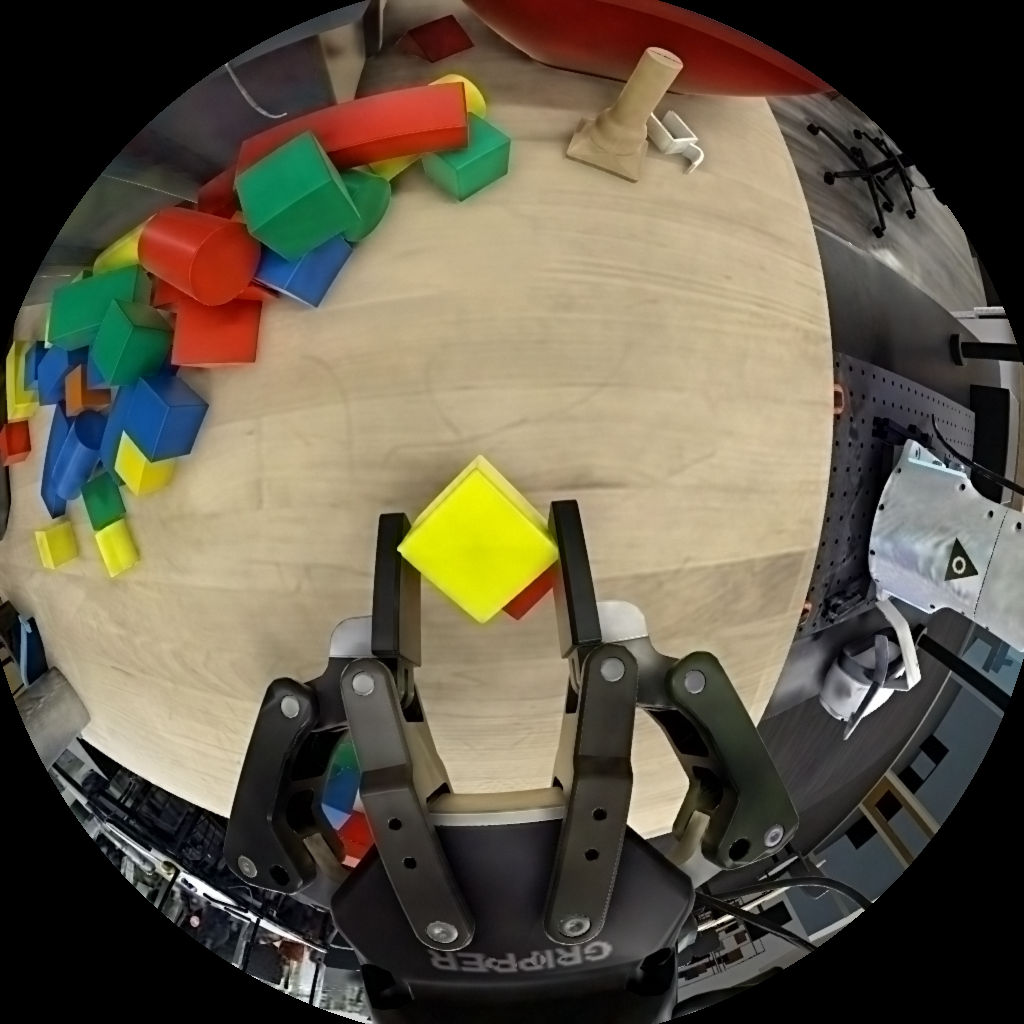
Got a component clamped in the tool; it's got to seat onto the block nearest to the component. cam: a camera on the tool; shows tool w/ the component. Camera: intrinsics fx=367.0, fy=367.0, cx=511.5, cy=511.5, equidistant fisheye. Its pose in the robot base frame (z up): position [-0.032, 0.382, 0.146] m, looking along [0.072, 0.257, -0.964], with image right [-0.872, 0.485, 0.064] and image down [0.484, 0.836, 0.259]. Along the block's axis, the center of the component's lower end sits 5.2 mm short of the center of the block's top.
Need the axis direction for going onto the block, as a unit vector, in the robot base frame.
[0.00, 0.00, -1.00]
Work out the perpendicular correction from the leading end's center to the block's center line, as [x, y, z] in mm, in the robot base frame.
[0.8, 23.3, 0.0]
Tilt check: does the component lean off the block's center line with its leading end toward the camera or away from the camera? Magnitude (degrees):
0°
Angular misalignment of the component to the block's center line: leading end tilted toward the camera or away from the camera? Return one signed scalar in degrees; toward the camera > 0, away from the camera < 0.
0
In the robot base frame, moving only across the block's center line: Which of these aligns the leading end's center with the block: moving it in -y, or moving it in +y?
+y
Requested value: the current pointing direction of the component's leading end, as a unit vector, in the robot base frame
[-0.01, 0.00, -1.00]
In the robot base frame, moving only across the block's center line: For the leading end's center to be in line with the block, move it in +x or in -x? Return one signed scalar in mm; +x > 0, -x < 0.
+0.8
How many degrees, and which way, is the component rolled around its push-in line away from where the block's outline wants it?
4° clockwise.
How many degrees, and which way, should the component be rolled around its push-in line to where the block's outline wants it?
4° counterclockwise.
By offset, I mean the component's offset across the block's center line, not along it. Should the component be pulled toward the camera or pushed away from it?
pushed
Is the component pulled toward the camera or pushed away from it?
pulled
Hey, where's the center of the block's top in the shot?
(514, 571)
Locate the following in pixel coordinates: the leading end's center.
(482, 519)
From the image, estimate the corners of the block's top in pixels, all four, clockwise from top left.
(510, 513), (573, 566), (518, 622), (454, 575)
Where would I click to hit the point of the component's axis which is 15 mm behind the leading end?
(480, 534)
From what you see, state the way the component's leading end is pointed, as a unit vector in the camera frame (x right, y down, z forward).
[-0.05, -0.26, 0.96]
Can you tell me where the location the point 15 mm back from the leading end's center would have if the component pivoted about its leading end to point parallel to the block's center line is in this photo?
(481, 534)
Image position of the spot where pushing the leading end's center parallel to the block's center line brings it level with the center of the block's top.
(482, 514)
